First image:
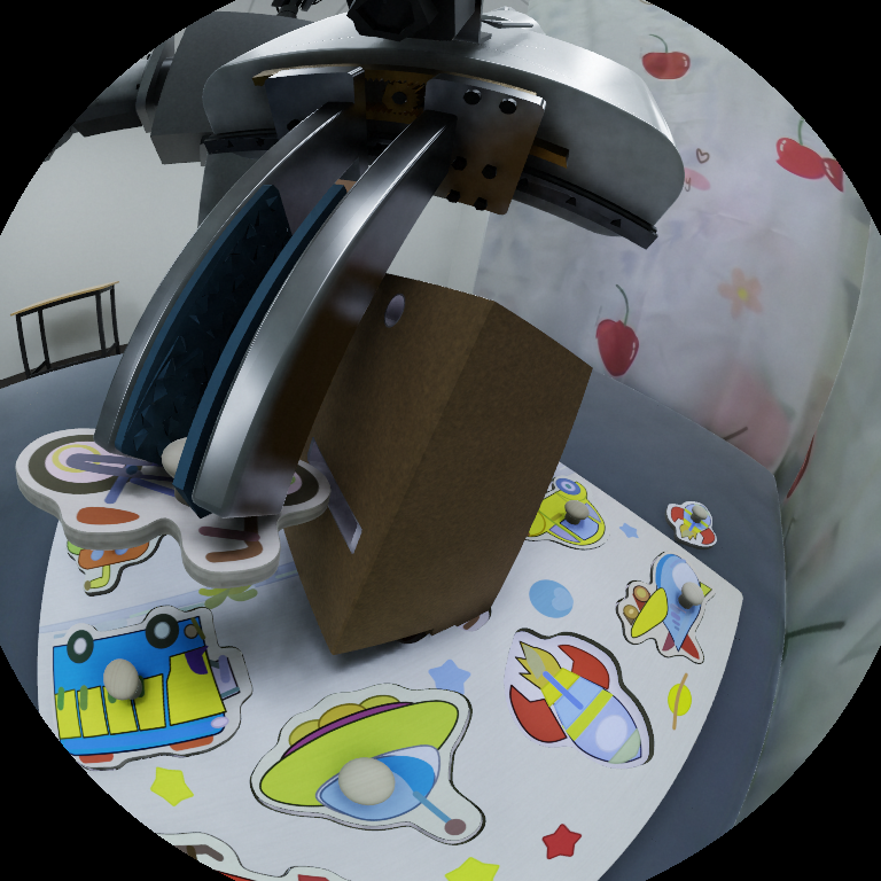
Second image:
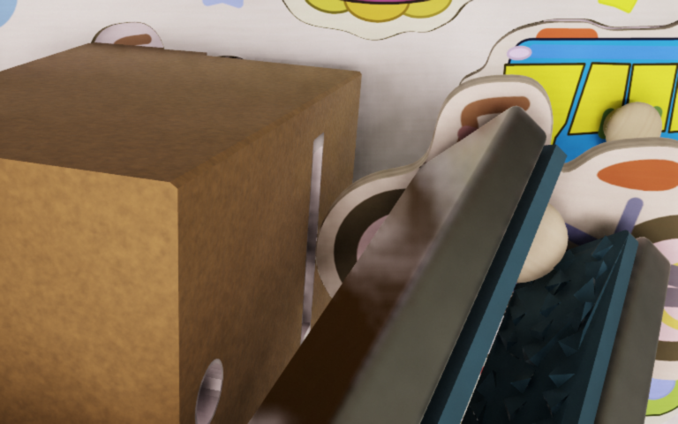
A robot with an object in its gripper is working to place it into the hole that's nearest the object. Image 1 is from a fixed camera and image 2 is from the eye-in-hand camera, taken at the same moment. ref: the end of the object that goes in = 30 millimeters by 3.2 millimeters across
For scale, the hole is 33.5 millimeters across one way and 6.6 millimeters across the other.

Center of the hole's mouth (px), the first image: (328, 487)
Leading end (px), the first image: (326, 484)
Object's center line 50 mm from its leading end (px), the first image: (109, 464)
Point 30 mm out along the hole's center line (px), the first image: (202, 479)
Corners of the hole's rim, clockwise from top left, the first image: (314, 440), (357, 524), (349, 547), (308, 460)
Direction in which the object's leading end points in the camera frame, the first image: [0.75, 0.11, 0.65]
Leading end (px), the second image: (317, 244)
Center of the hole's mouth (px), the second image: (311, 245)
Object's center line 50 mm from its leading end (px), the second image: (634, 298)
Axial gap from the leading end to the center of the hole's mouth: 1 mm
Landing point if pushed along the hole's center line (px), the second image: (309, 243)
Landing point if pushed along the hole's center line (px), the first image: (331, 484)

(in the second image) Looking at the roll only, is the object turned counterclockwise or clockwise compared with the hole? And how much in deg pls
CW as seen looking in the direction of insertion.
Counterclockwise, 9°

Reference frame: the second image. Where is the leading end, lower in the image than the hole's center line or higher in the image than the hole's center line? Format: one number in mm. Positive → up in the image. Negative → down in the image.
0

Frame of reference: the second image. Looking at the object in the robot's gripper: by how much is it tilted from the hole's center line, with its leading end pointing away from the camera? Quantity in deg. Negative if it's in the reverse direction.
-1

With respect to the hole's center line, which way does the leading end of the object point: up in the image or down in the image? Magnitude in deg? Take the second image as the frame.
Up, 1°

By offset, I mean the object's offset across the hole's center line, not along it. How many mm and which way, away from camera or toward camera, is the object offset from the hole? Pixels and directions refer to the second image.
2 mm toward the camera.

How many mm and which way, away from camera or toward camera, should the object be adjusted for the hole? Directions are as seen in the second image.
2 mm away from the camera.
